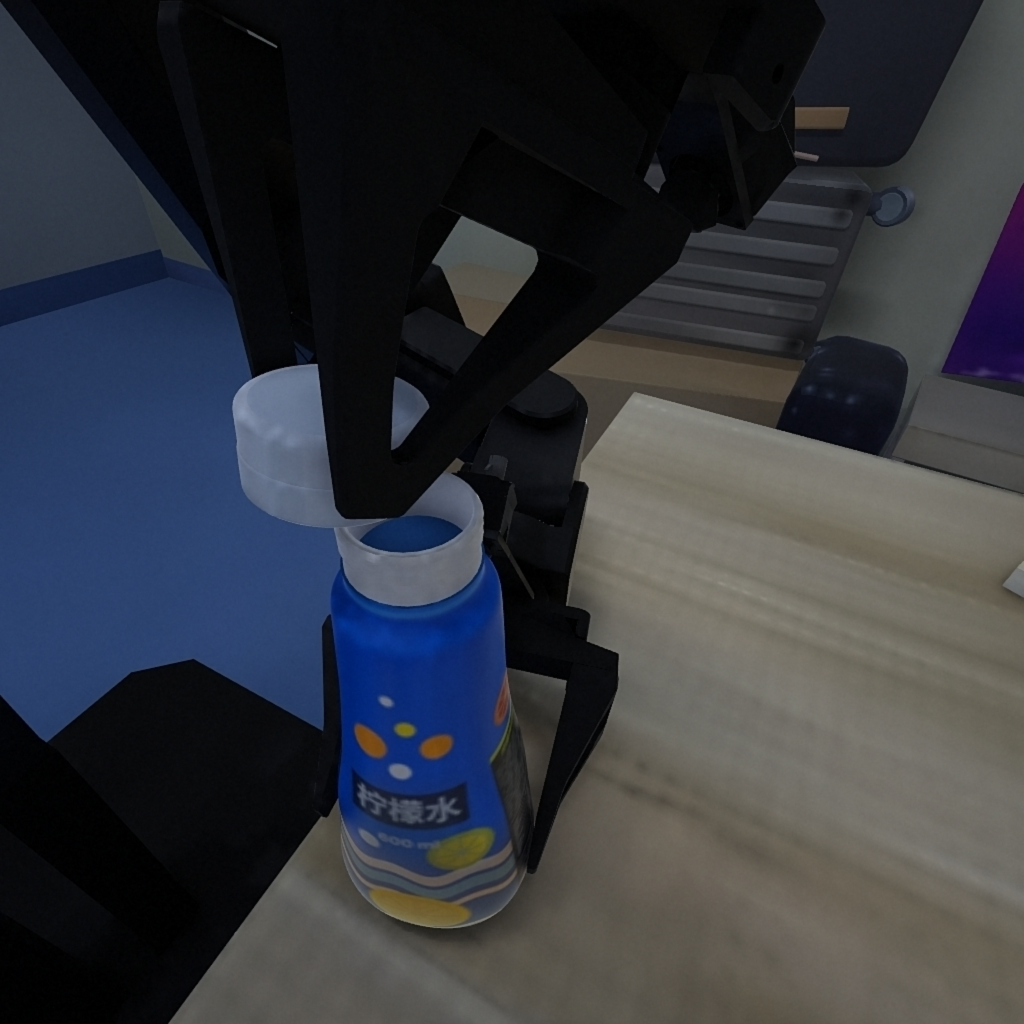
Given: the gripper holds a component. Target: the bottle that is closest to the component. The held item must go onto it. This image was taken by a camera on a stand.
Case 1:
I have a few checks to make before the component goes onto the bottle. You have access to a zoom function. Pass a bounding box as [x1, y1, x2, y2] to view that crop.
[50, 310, 570, 830]
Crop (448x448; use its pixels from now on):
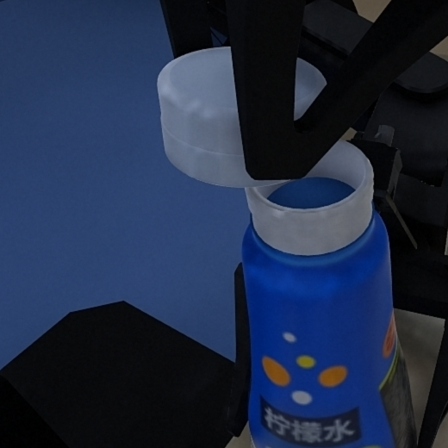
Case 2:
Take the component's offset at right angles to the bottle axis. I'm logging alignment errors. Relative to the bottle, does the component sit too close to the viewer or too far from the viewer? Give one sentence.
It sits too far from the viewer.
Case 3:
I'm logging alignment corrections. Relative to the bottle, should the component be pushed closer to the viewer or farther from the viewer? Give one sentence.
It should be pushed closer to the viewer.
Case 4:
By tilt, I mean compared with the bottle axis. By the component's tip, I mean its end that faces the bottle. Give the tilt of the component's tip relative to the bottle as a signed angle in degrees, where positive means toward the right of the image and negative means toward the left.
-7°
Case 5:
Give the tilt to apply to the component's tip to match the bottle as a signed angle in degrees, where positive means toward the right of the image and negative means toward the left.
+7°
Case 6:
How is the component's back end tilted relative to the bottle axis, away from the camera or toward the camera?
away
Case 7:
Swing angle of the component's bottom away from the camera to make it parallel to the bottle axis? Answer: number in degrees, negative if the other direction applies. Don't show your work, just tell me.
3
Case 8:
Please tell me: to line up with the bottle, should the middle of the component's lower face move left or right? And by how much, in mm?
right, 15 mm
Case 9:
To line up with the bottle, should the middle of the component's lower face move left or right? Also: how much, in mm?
right, 15 mm
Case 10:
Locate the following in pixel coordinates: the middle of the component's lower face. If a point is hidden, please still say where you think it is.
(247, 143)
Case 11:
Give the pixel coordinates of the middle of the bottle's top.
(309, 170)
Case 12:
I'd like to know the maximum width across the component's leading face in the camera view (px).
159 px
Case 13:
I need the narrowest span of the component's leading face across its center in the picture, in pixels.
81 px
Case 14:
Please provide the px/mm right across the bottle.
3.7
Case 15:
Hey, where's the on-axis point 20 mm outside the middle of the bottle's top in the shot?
(303, 108)
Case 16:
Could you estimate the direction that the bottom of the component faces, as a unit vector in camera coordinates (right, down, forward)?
[-0.15, 0.82, 0.56]
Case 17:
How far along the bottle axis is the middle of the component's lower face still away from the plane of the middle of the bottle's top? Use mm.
6 mm
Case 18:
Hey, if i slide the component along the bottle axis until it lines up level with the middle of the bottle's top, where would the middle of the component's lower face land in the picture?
(250, 161)
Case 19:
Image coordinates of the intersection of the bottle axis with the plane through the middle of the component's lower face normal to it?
(307, 153)
